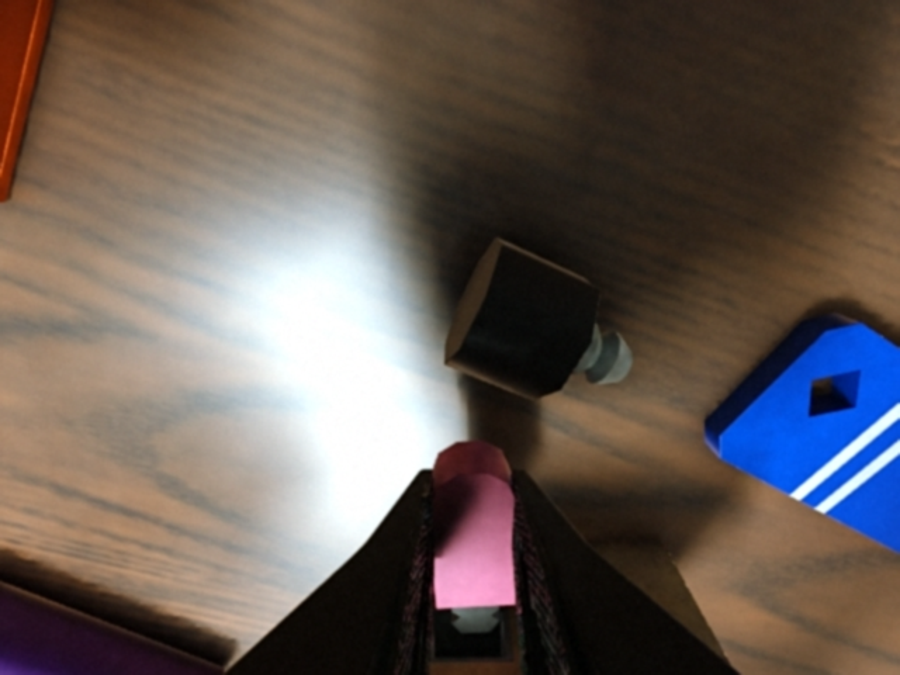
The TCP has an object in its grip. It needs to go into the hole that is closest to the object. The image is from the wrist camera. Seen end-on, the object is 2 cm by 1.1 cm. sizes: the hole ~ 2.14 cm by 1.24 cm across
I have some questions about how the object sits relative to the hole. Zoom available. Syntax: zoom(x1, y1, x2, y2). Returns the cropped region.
zoom(350, 365, 660, 675)
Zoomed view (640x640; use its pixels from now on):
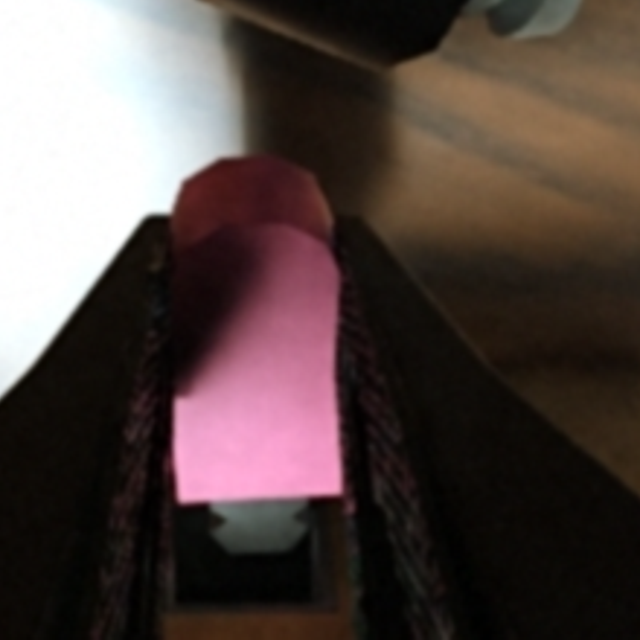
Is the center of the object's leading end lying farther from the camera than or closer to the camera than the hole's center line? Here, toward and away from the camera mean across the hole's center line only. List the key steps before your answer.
Leading end at x=259, y=534, hole at x=242, y=553
Gap along the axis ≈ 7.6 mm
Pushed straight in, it lands at x=259, y=569
Its miss has a component of 15.0 px closer to the camera
Scale that way ≈ 7.78 px/mm
Offset = 15.0 / 7.78 = 1.9 mm
Answer: Closer
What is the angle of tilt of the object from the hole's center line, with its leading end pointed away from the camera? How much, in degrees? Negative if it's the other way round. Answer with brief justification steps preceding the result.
Leading end at x=259, y=534
50 mm back along its center line: x=251, y=251
If it were straight, that would be at x=256, y=248
The difference has a component of 2.8 px closer to the camera
At about 6.63 px/mm, that's 2.8 / 6.63 = 0.4 mm
Its rear end leans asin(0.4 / 50) = 0° that way
Answer: 0
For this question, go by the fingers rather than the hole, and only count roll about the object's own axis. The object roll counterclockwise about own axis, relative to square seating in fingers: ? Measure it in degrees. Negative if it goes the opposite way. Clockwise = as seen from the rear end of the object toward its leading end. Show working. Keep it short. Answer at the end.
Across its leading end, its midline runs from x=222, y=536 to x=296, y=532
Square in the fingers, that would run from x=222, y=533 to x=296, y=534
So it's rolled about 3° counterclockwise
Answer: 3
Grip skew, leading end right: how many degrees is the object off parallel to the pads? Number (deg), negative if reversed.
1
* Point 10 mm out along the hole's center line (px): x=241, y=507
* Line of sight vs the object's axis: 31 degrees
